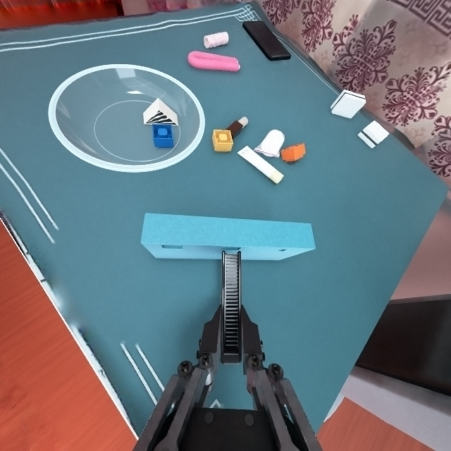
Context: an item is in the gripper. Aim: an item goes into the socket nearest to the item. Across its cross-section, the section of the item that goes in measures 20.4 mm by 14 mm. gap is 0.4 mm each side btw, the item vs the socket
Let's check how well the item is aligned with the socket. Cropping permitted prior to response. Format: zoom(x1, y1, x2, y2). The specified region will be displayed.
zoom(190, 230, 290, 330)
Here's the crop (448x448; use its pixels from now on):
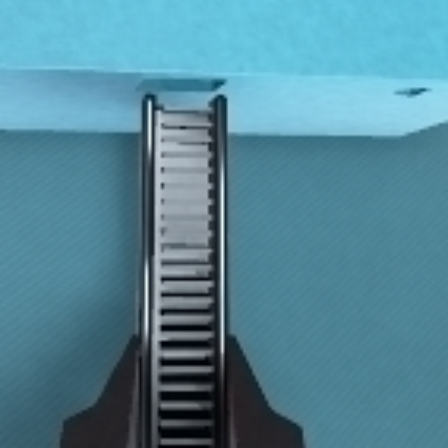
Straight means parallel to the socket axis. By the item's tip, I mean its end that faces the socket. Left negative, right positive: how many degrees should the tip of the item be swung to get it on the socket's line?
-2°
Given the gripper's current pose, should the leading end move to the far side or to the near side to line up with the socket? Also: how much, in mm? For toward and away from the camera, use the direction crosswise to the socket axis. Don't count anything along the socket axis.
Unclear from this view: probably between 7.0 mm to the near side and 9.0 mm to the far side. I'd look again from closer, or from another side.
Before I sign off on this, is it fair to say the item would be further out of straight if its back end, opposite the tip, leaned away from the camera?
Yes
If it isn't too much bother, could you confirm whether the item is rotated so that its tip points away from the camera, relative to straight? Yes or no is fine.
No
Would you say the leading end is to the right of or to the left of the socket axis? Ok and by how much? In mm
right, 0.6 mm
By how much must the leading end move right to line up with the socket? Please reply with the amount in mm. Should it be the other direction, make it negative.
-0.6
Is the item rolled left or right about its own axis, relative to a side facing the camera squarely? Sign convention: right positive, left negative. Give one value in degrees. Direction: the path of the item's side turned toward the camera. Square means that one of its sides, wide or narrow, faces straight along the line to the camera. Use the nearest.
5
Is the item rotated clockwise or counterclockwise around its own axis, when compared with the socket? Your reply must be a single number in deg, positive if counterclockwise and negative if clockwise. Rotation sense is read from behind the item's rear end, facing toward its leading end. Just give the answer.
8
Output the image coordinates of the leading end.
(183, 96)
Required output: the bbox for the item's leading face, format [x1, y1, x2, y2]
[141, 92, 228, 99]
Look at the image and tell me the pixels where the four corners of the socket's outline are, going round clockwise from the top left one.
(145, 77), (228, 80), (213, 92), (134, 90)
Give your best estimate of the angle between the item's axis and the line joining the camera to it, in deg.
84°
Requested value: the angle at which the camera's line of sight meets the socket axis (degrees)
78°
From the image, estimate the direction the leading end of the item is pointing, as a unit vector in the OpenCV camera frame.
[0.01, -0.97, 0.25]
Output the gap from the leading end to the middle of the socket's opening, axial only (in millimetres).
3.5 mm
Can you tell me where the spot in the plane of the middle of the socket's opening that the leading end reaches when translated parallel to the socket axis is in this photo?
(182, 82)
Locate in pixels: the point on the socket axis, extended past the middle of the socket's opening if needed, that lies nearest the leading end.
(181, 99)
